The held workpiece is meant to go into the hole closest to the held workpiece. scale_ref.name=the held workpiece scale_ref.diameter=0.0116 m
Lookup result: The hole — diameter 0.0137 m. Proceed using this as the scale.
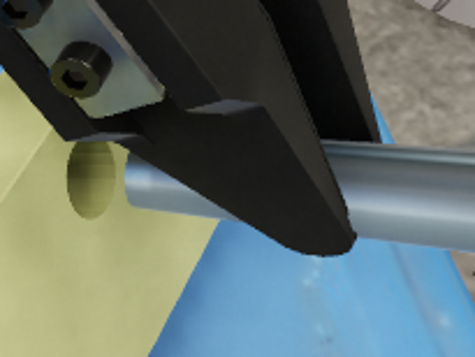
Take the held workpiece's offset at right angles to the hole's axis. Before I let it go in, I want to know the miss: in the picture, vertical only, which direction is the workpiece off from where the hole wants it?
Up
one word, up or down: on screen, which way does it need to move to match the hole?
down
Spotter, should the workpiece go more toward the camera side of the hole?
No
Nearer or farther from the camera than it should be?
nearer
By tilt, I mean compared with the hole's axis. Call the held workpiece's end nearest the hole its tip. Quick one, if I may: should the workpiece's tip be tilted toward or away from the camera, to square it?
Away
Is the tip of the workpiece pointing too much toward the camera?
Yes
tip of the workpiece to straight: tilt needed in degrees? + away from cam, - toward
+6°
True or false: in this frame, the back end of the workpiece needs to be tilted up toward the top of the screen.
True
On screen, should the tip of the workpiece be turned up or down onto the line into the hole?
down
